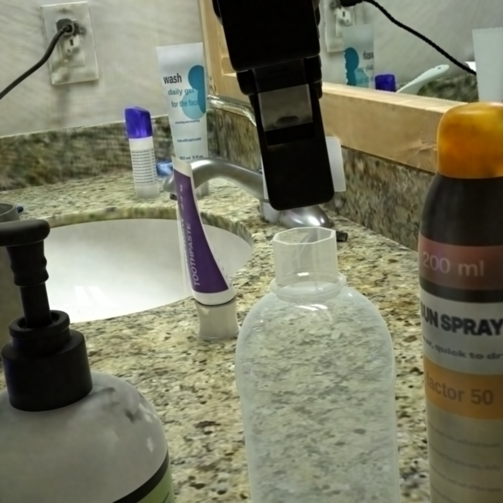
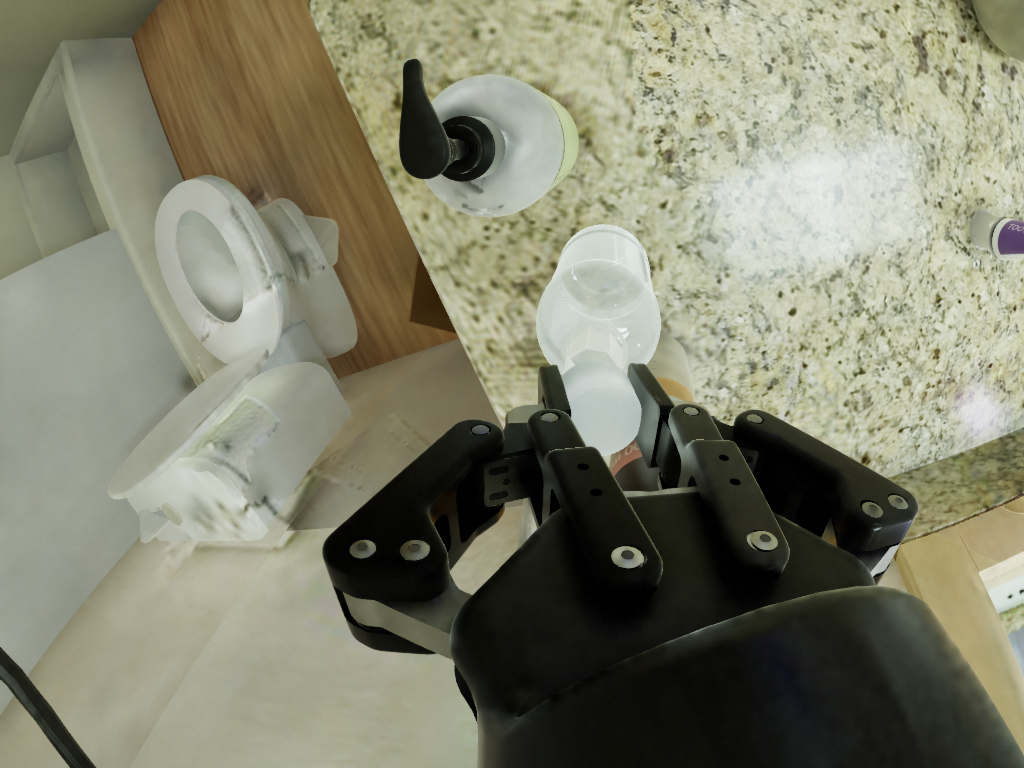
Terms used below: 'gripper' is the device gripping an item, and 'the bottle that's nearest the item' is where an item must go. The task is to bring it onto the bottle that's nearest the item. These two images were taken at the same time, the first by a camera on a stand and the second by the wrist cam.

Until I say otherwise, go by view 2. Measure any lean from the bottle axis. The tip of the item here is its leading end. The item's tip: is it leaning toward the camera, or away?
away

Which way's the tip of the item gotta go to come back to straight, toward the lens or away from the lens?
Toward

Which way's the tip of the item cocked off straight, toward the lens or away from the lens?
Away

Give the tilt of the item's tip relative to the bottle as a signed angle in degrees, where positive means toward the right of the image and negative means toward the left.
-14°

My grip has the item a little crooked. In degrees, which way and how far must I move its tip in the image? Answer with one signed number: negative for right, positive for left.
-14°

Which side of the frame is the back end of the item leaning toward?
Right

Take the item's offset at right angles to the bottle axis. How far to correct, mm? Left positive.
1.0 mm

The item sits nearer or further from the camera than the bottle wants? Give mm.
Further, 1.5 mm.

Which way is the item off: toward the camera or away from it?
Away from the camera, 1.5 mm.

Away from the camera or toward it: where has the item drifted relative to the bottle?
Away from it
